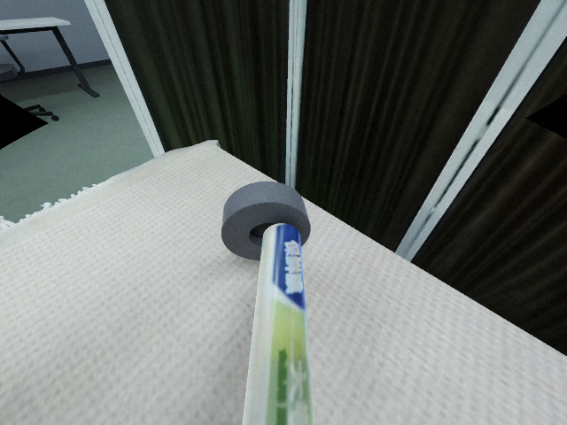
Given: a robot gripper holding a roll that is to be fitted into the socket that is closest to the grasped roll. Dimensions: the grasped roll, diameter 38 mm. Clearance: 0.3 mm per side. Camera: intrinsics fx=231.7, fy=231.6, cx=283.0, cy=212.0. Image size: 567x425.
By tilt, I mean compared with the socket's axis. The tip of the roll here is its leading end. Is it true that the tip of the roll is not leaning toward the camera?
Yes

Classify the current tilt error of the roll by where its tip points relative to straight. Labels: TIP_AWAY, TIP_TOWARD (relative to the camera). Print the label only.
TIP_AWAY

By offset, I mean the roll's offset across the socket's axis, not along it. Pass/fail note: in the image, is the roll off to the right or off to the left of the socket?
Off to the right

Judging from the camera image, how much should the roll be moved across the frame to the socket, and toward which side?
15 mm toward the left

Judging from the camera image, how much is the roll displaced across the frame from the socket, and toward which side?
15 mm toward the right

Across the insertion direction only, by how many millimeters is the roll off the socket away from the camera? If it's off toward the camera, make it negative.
-6 mm

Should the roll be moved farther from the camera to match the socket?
Yes

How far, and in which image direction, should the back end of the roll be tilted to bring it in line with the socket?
6.8° to the right
